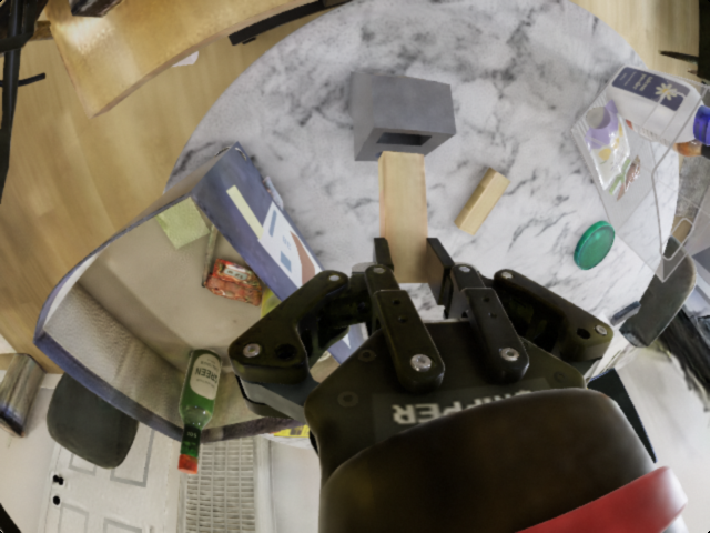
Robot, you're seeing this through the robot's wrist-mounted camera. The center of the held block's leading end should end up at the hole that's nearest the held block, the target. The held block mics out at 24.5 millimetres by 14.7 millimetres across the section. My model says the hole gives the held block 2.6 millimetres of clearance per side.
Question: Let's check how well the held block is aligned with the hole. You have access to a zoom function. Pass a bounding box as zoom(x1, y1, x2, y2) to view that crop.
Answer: zoom(290, 70, 530, 310)
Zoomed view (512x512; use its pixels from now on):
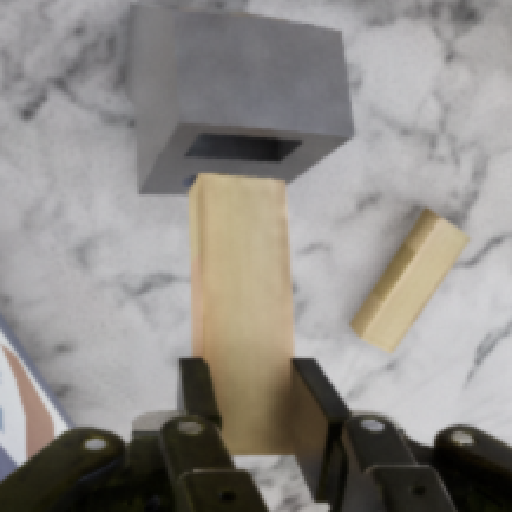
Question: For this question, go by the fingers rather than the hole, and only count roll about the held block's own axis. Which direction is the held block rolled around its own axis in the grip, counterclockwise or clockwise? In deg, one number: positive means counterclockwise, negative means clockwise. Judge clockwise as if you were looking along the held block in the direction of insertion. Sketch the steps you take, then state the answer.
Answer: Across its leading end, its midline runs from (193, 182) to (277, 188)
Square in the fingers, that would run from (192, 184) to (279, 187)
So it's rolled about 7° clockwise
Answer: -7
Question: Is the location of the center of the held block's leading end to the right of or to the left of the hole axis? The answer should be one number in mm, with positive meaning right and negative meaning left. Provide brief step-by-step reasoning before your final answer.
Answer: Leading end at (236, 185), hole at (242, 148)
Gap along the axis ≈ 11.0 mm
Pushed straight in, it lands at (234, 148)
Its miss has a component of 8.8 px left
Scale that way ≈ 3.55 px/mm
Offset = 8.8 / 3.55 = 2.5 mm
Answer: -2.5
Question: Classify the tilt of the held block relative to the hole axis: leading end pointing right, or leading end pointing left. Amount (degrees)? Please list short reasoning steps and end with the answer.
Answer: Leading end at (236, 185)
50 mm back along its center line: (242, 363)
If it were straight, that would be at (244, 364)
The difference has a component of 1.2 px left
At about 3.71 px/mm, that's 1.2 / 3.71 = 0.3 mm
Its back end leans asin(0.3 / 50) = 0° that way
Answer: 0°
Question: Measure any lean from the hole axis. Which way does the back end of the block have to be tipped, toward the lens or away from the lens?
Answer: Away from the lens
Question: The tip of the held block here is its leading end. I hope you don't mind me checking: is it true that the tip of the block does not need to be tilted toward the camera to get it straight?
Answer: No
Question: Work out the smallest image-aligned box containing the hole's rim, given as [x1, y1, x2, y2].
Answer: [183, 133, 304, 162]
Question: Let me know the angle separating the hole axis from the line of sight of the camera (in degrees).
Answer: 71°
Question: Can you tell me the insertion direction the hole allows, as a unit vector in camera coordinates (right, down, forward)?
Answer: [-0.03, -1.00, -0.07]
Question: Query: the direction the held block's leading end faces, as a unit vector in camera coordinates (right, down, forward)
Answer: [-0.01, -1.00, 0.02]
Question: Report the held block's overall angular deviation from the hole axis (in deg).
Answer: 6°
